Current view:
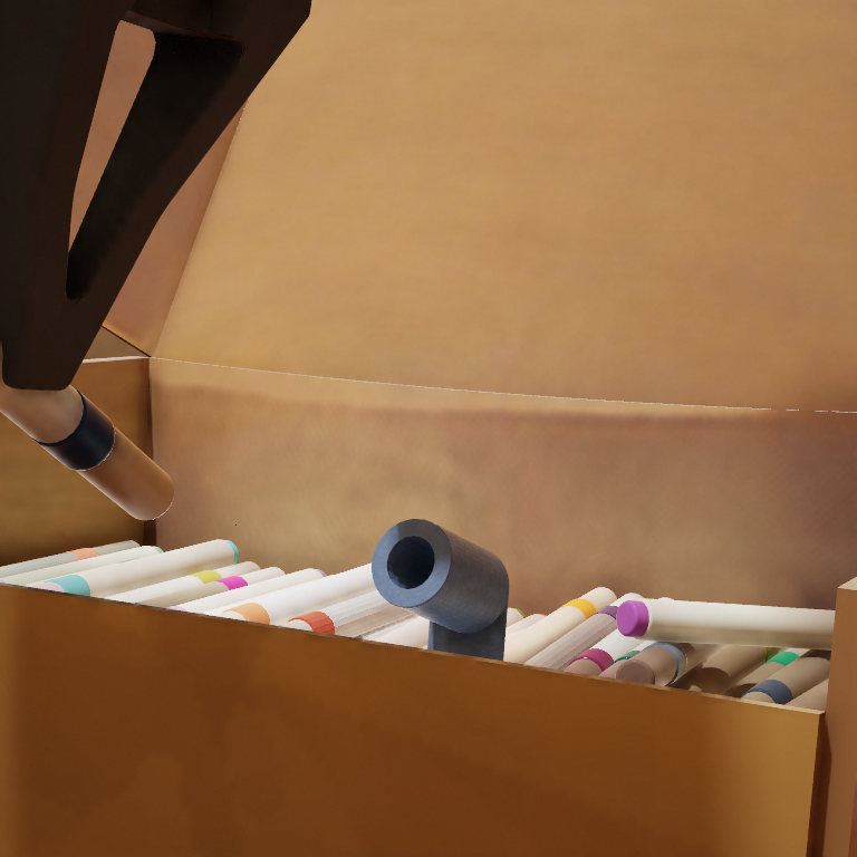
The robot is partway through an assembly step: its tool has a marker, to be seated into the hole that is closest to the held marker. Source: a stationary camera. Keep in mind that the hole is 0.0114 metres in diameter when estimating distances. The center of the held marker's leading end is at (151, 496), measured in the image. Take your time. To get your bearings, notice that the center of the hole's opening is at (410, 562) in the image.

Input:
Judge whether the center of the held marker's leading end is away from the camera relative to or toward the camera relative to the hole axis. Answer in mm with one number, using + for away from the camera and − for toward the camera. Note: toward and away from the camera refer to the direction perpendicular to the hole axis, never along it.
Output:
2.1

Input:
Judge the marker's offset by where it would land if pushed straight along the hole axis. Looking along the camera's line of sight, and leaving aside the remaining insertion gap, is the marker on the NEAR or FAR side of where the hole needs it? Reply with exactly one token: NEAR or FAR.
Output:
FAR

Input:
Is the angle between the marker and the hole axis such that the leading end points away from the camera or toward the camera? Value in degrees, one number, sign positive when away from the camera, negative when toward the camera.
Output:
6

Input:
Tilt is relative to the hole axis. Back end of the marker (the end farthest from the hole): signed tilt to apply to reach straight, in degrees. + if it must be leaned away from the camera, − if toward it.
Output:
6°

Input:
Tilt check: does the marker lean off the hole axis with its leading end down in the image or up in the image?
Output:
down

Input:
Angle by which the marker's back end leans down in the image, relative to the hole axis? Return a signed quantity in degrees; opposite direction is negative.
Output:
-9

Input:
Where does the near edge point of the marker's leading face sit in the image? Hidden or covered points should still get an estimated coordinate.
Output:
(172, 506)

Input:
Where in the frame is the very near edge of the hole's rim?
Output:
(432, 571)

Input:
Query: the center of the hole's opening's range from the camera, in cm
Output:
47.6 cm

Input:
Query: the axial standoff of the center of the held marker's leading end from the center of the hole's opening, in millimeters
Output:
87.1

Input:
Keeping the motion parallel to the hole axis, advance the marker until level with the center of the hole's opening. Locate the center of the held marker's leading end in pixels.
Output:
(385, 597)
